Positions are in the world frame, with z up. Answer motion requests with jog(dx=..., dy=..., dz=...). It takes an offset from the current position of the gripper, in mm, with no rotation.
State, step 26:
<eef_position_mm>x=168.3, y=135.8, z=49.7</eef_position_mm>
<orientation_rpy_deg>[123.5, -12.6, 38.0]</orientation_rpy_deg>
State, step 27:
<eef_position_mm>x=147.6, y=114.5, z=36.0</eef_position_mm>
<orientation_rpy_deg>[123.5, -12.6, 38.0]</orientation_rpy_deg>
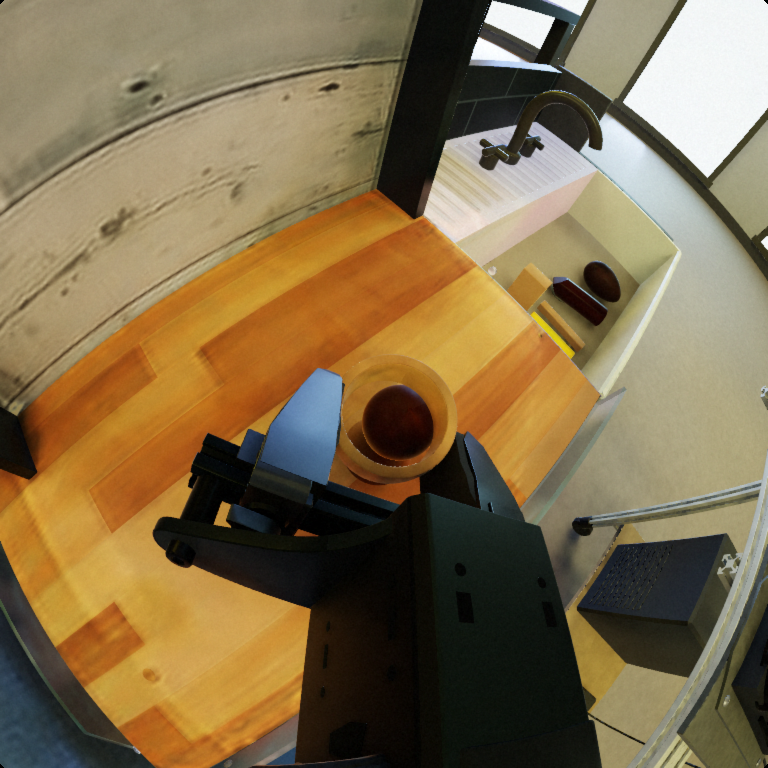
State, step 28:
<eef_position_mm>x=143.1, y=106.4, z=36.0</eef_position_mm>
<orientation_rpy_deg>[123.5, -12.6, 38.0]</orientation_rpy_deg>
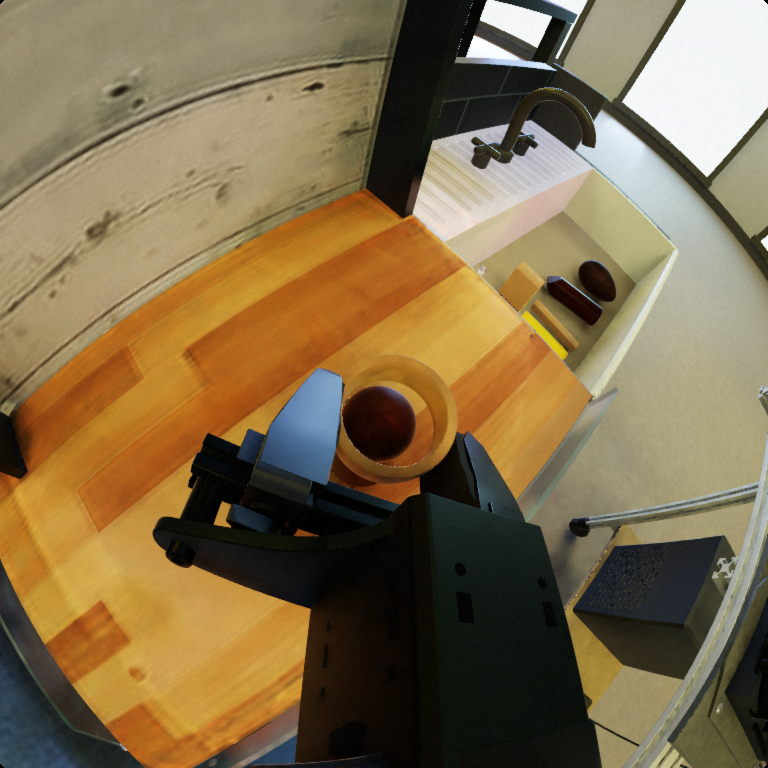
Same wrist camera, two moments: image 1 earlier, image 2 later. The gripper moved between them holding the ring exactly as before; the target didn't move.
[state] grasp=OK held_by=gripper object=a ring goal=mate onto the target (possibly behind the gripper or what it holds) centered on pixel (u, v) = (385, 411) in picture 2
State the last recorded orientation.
[123.5, -12.6, 38.0]

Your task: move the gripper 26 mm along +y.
jog(dx=0.0, dy=26.0, dz=0.0)

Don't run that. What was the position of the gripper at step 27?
x=147.6, y=114.5, z=36.0
